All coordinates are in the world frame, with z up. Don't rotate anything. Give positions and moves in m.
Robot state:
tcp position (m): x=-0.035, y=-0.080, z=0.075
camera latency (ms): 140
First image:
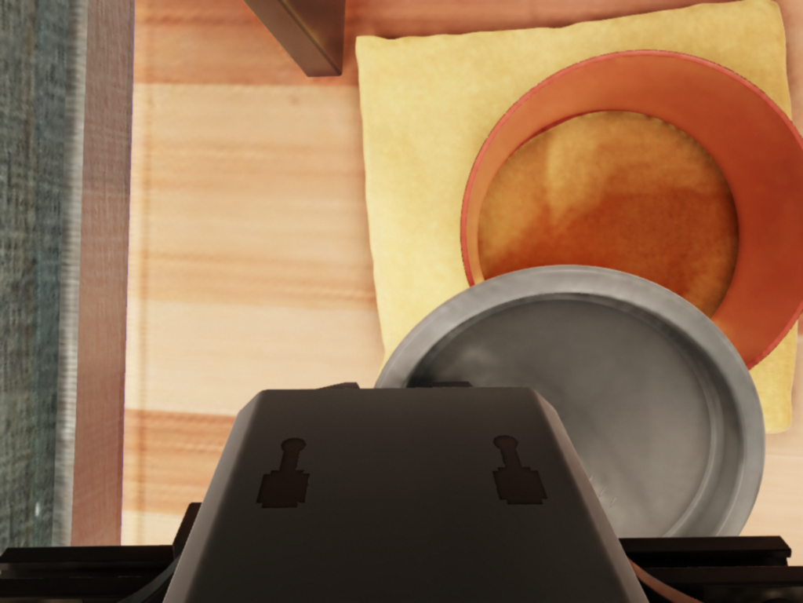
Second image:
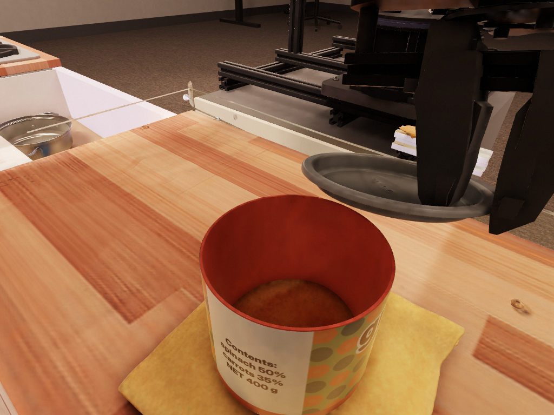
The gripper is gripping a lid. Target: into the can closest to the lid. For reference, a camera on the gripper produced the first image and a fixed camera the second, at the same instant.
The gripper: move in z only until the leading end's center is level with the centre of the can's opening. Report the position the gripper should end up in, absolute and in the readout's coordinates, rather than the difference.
x=-0.035, y=-0.080, z=0.066
